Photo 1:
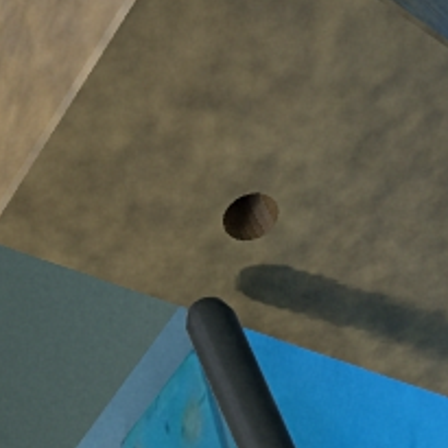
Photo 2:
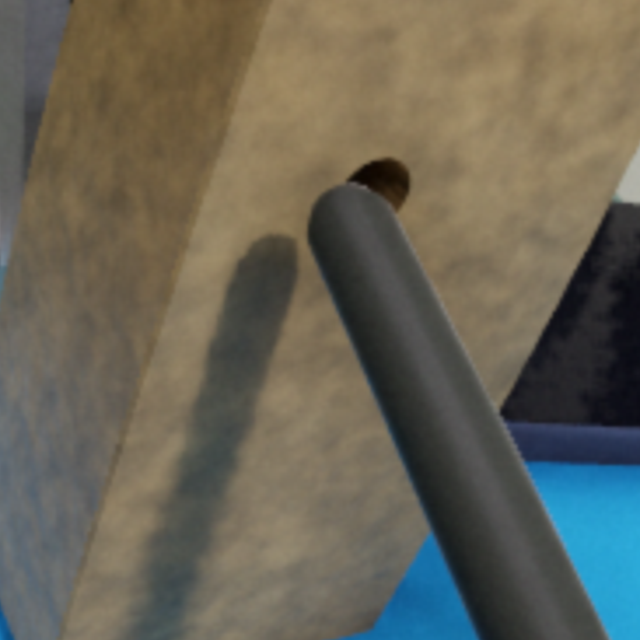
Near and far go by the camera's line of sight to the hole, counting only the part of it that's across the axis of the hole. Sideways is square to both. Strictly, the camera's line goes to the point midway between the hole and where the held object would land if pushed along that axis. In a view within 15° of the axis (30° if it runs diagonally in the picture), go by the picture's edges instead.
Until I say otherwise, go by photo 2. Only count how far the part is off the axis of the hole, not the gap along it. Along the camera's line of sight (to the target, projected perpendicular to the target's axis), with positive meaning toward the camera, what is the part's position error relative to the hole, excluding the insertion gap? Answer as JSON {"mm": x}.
{"mm": 10.0}

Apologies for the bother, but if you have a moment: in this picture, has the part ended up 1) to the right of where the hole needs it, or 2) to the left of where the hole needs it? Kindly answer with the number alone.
2

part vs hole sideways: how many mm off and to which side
2.2 mm, left

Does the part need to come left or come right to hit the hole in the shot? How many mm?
Right, 2.2 mm

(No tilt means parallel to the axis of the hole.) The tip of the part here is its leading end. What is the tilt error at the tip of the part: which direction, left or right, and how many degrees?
Right, 12°

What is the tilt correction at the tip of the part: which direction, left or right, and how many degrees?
Left, 12°

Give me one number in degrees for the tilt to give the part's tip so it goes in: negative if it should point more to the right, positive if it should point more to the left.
+12°
